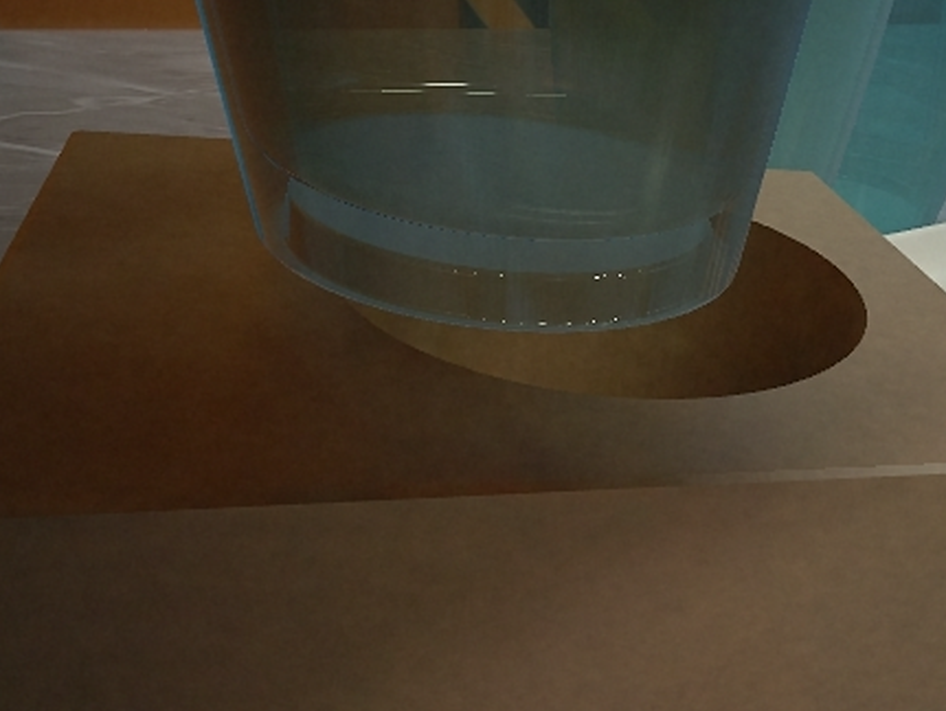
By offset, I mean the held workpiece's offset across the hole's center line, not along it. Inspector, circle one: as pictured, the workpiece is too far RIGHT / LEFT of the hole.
Left

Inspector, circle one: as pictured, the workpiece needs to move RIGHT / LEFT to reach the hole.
Right
